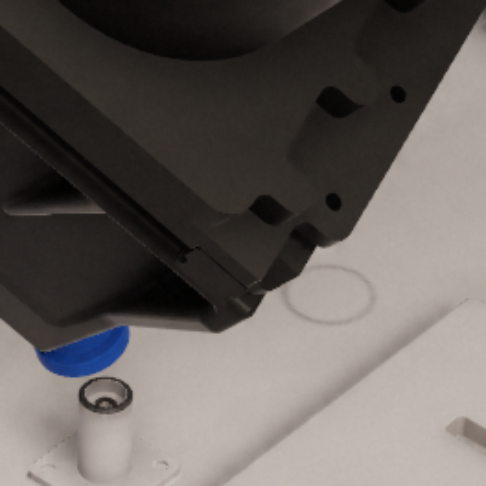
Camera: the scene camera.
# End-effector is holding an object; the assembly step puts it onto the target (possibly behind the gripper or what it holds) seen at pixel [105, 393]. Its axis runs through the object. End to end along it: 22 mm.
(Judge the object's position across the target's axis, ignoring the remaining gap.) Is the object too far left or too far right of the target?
left
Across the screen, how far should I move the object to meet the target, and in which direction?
3.5 mm to the right
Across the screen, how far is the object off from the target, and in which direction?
3.5 mm to the left
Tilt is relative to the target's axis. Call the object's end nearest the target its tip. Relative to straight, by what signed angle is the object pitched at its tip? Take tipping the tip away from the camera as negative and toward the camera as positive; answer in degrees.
-8°
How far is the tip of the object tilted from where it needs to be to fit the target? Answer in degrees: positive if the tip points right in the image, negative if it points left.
+13°
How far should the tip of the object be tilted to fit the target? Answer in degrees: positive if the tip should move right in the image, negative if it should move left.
-13°
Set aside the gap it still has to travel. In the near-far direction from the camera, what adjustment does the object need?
Move it farther from the camera.
